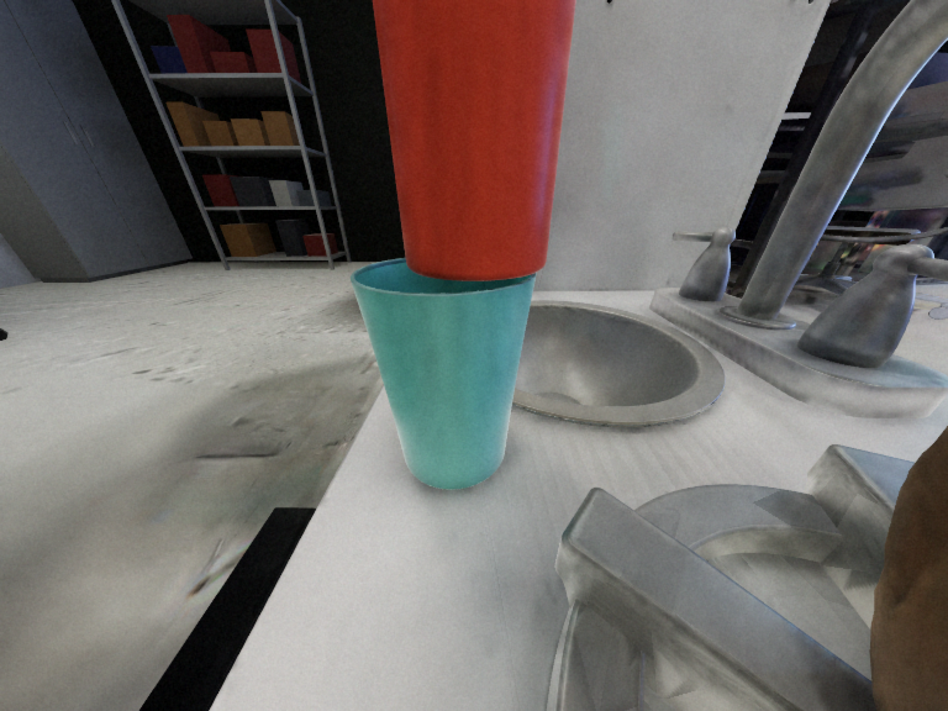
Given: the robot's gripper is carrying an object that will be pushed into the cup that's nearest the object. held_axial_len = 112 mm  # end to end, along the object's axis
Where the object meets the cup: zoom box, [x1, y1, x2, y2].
[290, 0, 730, 440]
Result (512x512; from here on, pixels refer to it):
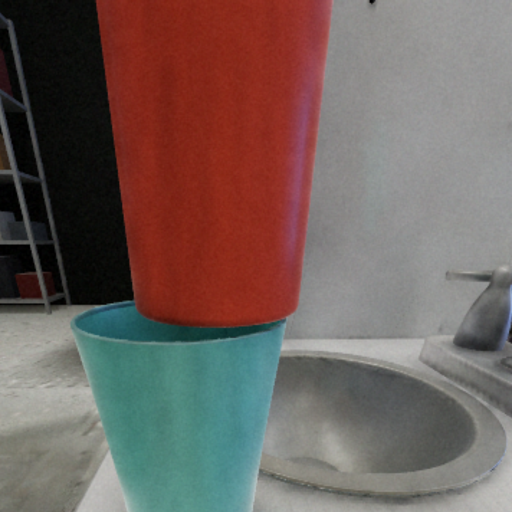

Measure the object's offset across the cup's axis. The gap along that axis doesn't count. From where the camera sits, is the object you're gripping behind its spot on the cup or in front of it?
In front
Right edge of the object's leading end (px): [294, 308]
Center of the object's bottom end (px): [216, 310]
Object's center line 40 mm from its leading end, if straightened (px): [216, 48]
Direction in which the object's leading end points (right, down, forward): [0.01, 0.88, 0.48]
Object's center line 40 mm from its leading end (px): [214, 48]
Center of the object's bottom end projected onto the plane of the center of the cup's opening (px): [216, 318]

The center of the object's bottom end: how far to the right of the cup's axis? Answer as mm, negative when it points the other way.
8

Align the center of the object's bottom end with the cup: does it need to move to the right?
No
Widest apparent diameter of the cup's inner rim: 208 px
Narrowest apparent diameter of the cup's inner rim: 44 px
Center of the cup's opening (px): [181, 313]
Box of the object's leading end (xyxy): [137, 297, 296, 330]
